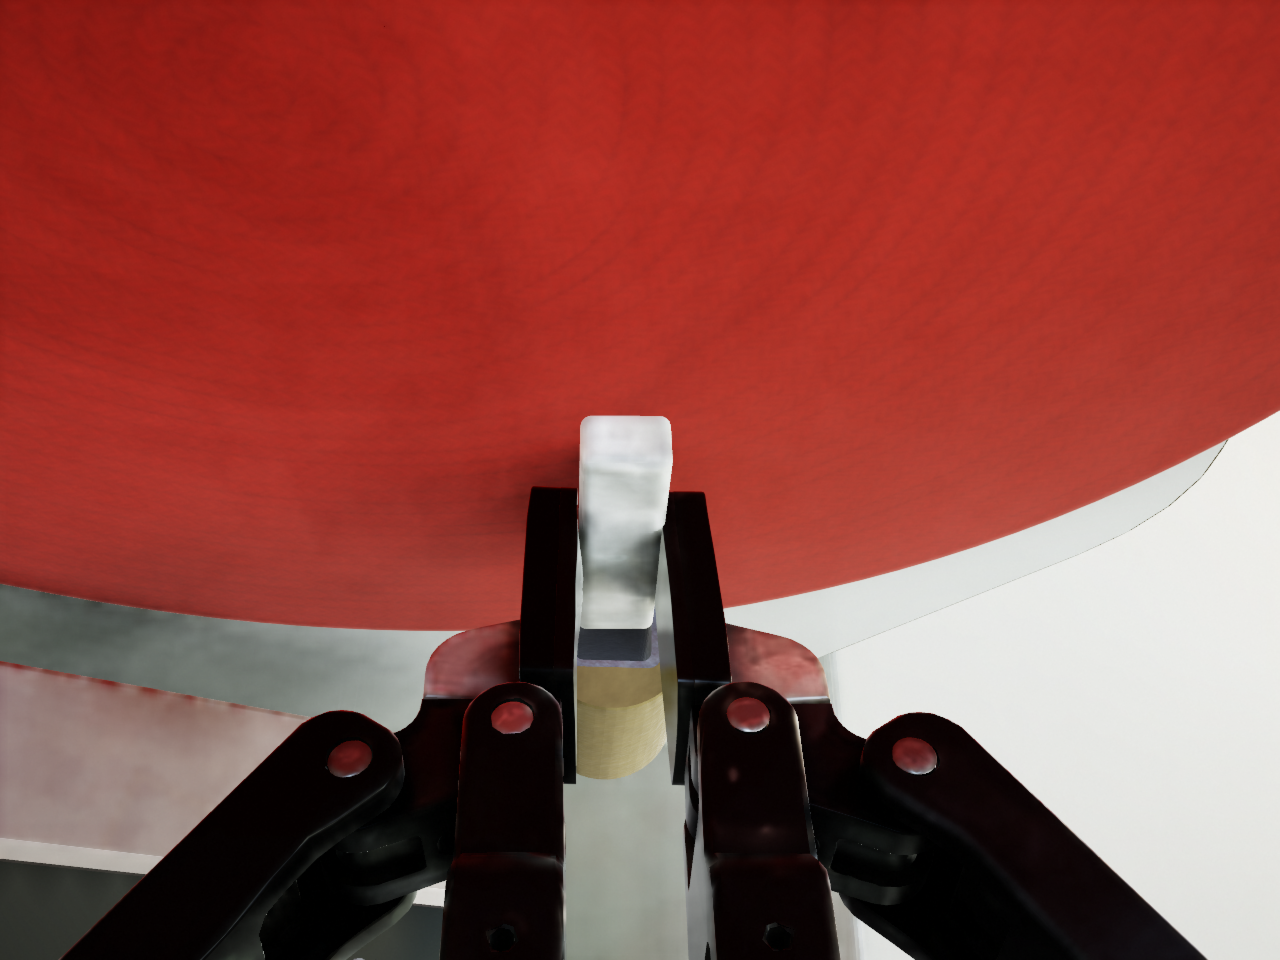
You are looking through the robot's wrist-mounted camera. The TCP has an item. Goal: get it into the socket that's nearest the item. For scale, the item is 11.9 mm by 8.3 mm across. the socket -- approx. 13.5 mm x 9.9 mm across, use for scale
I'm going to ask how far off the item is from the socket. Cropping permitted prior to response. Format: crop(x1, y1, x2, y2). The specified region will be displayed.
crop(390, 460, 760, 830)
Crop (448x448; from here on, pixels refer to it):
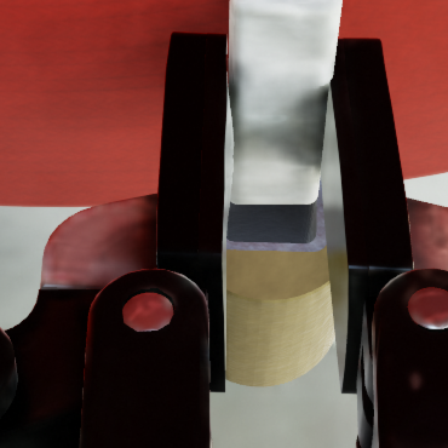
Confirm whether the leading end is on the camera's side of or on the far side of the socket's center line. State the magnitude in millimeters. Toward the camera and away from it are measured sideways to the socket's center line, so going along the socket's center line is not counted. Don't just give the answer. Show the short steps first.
Leading end at (272, 180), socket at (270, 210)
Gap along the axis ≈ 18.6 mm
Pushed straight in, it lands at (266, 231)
Its miss has a component of 21.1 px towards the camera
Scale that way ≈ 6.52 px/mm
Offset = 21.1 / 6.52 = 3.2 mm
Answer: Camera's side, 3.2 mm
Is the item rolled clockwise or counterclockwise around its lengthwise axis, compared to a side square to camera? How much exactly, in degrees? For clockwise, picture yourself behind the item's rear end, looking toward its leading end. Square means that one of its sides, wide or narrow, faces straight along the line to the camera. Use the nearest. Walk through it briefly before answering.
Across its leading end, its midline runs from (227, 180) to (316, 180)
Square to the camera, that would run from (227, 177) to (316, 183)
So it's rolled about 5° counterclockwise
Answer: Counterclockwise, 5°
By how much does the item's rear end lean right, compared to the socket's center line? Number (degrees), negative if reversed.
-1
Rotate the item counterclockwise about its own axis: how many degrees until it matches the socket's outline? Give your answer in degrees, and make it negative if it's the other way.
-2
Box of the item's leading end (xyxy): [227, 152, 318, 208]
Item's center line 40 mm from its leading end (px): (283, 11)
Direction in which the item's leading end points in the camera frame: [-0.05, 0.55, 0.83]
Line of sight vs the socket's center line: 22°
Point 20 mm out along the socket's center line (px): (276, 153)
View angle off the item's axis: 28°
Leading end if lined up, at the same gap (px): (275, 158)
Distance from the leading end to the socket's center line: 3.2 mm
